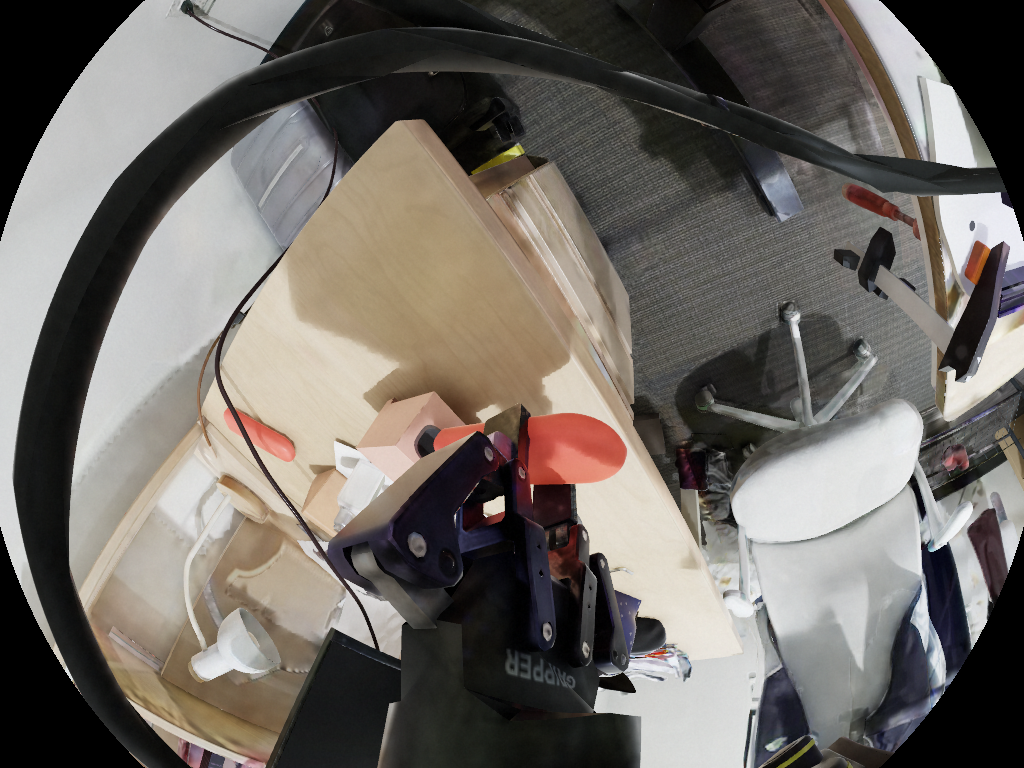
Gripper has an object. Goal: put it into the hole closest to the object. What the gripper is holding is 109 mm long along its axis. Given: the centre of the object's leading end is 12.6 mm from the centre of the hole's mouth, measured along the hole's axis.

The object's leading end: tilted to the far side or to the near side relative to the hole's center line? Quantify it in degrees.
0.5 degrees to the far side

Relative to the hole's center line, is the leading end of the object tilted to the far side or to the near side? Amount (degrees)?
0.5 degrees to the far side

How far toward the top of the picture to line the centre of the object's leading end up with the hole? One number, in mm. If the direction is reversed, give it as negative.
-0.6

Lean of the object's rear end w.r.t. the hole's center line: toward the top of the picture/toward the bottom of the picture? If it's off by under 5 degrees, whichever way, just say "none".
none

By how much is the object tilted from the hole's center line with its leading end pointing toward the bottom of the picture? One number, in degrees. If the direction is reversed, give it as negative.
+0.3

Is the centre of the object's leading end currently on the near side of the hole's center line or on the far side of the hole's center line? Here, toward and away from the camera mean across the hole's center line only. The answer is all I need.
far side
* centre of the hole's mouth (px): [445, 457]
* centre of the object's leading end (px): [459, 456]
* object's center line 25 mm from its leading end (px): [486, 455]
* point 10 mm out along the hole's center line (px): [454, 457]
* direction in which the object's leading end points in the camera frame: [-0.70, 0.17, 0.69]
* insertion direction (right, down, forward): [-0.71, 0.17, 0.69]
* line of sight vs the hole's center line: 34.6 degrees
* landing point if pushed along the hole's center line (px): [447, 456]
